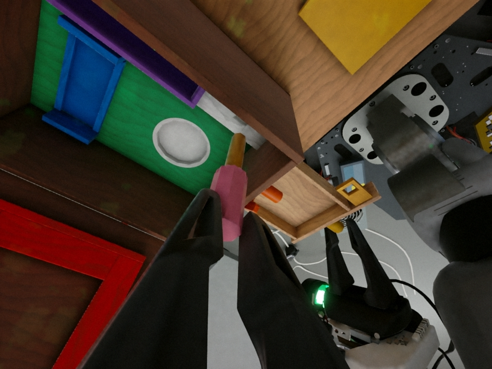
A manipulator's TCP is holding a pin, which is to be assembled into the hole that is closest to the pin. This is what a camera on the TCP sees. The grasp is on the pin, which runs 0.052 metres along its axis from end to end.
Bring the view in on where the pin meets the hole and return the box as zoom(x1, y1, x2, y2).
zoom(180, 70, 290, 180)
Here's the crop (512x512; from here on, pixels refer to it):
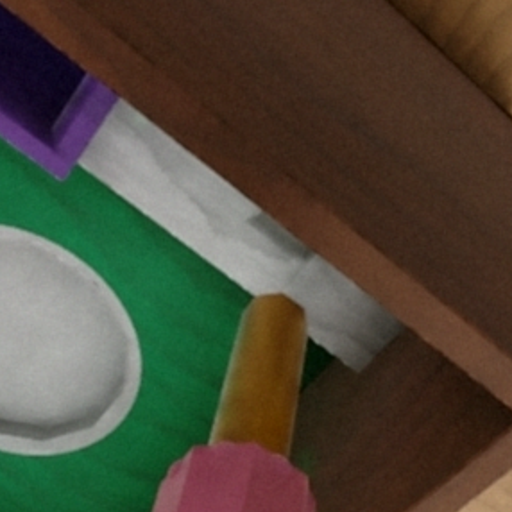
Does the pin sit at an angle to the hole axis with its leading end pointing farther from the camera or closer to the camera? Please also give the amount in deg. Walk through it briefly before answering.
If it were straight, the pin would be seen about 30° from end-on
It's seen about 30° from end-on
Its back end leans 30 - 30 = 0°
So: 0°
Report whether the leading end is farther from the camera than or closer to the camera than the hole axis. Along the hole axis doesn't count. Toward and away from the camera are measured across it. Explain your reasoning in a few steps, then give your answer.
Leading end at [278, 306], hole at [298, 216]
Gap along the axis ≈ 27.6 mm
Pushed straight in, it lands at [299, 187]
Its miss has a component of 28.3 px closer to the camera
Scale that way ≈ 8.07 px/mm
Offset = 28.3 / 8.07 = 3.5 mm
So: closer
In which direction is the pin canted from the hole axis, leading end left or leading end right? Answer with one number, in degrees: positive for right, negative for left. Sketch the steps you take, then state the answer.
Leading end at [278, 306]
30 mm back along its center line: [238, 506]
If it were straight, that would be at [243, 508]
The difference has a component of 5.4 px left
At about 13.34 px/mm, that's 5.4 / 13.34 = 0.4 mm
Its back end leans asin(0.4 / 30) = 1° that way, so its leading end points right
So: 1
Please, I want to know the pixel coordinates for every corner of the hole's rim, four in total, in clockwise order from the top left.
[293, 168], [346, 213], [303, 261], [250, 219]
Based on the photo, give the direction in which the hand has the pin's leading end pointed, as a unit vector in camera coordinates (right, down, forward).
[0.08, -0.67, 0.74]
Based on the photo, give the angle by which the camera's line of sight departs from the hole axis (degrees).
25°
